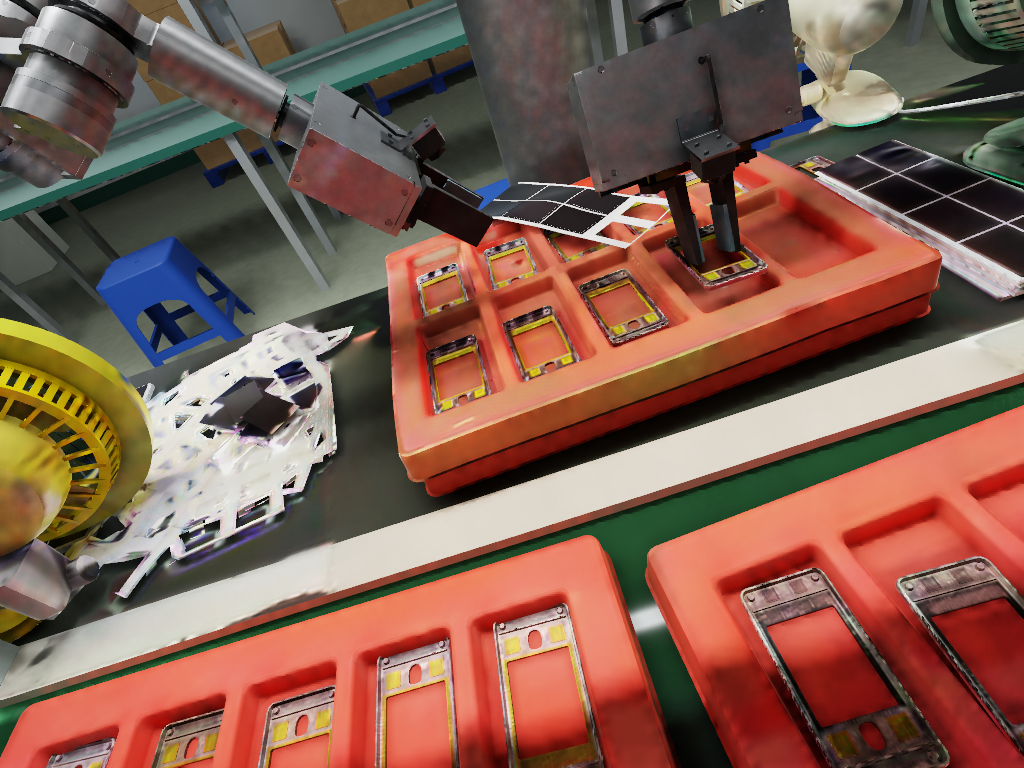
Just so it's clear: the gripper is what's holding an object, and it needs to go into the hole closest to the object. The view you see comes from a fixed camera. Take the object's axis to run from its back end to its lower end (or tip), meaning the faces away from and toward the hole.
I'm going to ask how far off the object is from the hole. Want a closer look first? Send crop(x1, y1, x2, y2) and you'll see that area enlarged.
crop(570, 90, 890, 410)
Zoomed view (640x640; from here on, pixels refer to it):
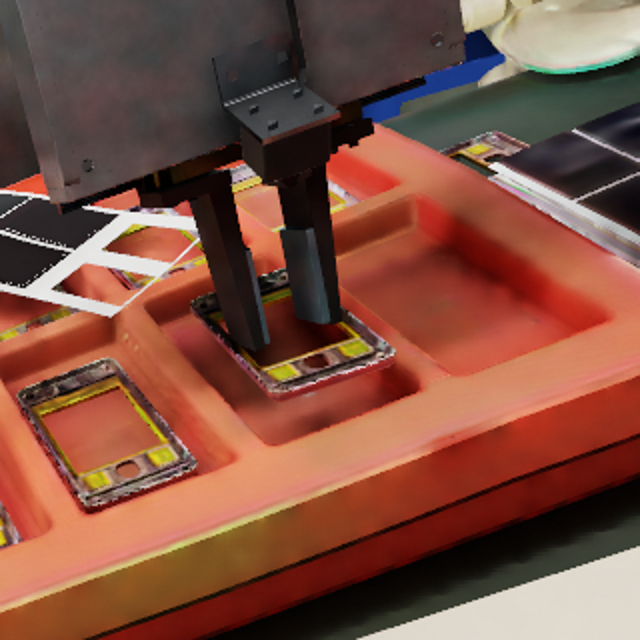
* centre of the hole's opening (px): [267, 340]
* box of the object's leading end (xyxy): [187, 274, 401, 406]
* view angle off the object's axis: 61°
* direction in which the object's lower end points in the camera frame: [0.30, 0.74, 0.60]
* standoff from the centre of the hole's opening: 6.0 mm
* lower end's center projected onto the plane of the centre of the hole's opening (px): [285, 347]

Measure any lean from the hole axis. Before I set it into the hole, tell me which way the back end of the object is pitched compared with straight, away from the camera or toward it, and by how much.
Away from the camera by 4°

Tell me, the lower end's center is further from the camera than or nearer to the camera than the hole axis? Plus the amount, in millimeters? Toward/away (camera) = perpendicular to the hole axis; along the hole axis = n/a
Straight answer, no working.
6.3 mm nearer

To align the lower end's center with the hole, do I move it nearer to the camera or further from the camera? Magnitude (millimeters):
6.3 mm further

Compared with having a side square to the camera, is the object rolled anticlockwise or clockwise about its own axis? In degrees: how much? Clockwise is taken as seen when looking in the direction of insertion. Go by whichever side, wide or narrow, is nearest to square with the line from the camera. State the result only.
21° anticlockwise

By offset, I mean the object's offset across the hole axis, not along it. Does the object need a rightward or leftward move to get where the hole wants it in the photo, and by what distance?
Leftward, 6.7 mm

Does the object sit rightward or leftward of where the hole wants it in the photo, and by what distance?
Rightward, 6.7 mm

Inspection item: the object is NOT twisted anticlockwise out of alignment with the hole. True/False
True
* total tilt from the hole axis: 5°
